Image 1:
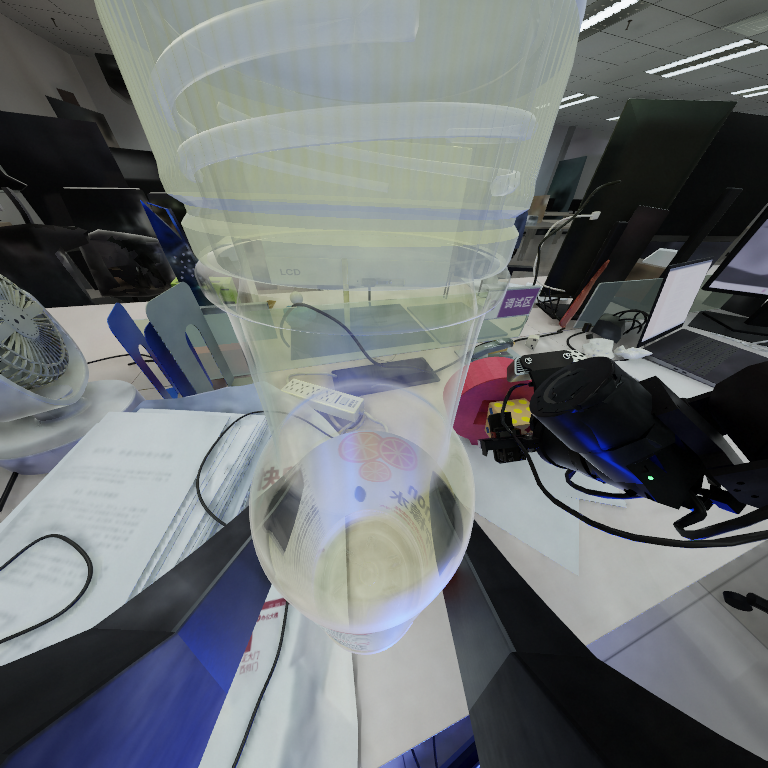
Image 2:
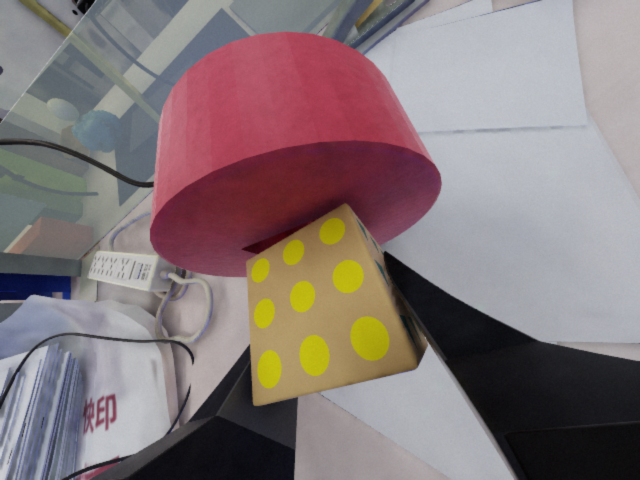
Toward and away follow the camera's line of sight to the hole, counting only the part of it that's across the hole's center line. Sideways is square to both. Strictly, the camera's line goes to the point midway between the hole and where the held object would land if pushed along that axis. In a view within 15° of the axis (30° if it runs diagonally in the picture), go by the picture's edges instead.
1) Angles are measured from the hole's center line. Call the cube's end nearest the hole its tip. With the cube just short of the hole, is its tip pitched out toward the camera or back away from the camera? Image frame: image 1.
Back away from the camera
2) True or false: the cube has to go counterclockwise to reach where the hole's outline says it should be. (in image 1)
False.
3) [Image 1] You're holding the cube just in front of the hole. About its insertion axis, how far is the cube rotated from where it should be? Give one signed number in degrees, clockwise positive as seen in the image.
-7°
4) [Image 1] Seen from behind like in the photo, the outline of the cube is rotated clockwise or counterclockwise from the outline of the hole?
counterclockwise
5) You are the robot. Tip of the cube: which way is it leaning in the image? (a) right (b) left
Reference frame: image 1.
b
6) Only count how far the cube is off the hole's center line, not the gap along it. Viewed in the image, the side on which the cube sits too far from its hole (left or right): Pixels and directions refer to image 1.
Right
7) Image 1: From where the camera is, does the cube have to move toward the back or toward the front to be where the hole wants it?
back
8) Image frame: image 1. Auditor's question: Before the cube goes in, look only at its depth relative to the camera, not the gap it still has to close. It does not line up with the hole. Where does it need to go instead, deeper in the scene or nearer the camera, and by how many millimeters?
Deeper in the scene, 1.6 mm
